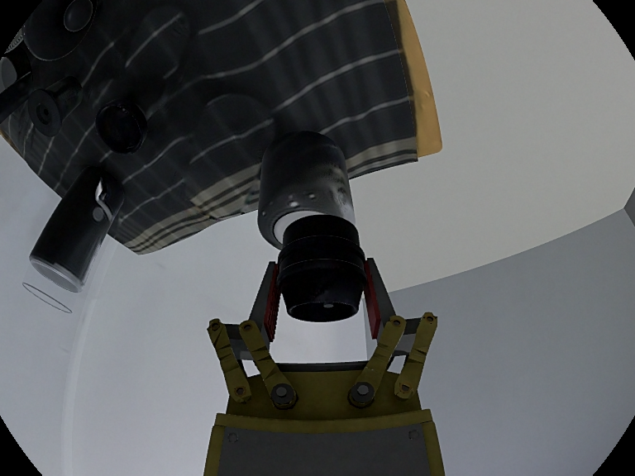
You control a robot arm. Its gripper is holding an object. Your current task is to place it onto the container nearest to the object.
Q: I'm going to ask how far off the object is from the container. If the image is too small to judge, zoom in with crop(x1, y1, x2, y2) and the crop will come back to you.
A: crop(200, 150, 400, 350)
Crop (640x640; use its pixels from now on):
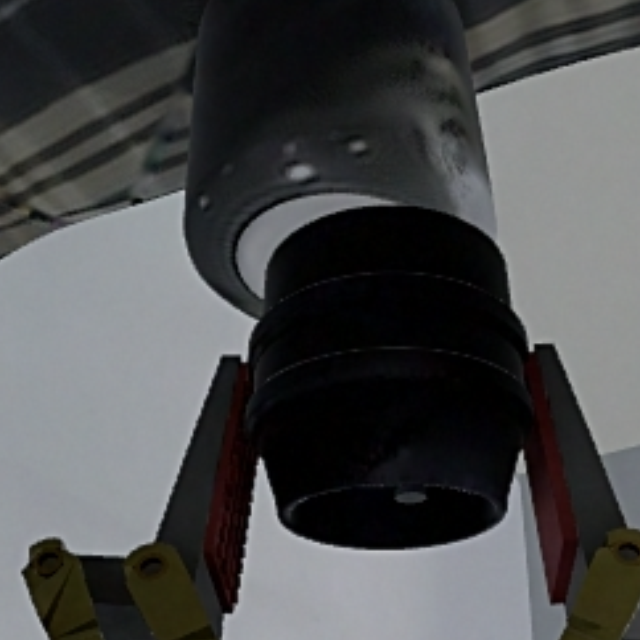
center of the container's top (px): x=340, y=264
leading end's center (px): x=386, y=281
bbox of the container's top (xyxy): [204, 170, 475, 337]
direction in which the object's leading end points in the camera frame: [-0.01, -0.82, 0.57]
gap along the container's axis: 1.3 mm
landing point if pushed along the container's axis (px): x=386, y=277
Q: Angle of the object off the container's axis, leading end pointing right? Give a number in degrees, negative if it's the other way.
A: -1
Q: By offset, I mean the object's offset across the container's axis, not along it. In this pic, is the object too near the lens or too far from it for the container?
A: Too far
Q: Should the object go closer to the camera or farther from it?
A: Closer
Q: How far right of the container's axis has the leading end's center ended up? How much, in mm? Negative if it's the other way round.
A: 11.3
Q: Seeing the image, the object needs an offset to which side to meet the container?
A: The left
